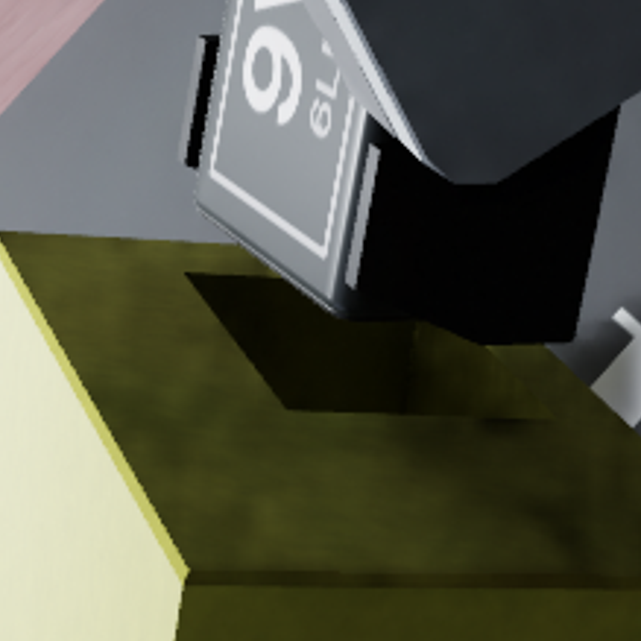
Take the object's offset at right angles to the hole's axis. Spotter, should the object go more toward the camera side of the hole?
No
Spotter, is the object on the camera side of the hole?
Yes
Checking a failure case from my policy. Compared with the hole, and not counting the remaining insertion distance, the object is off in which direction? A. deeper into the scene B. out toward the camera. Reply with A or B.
B
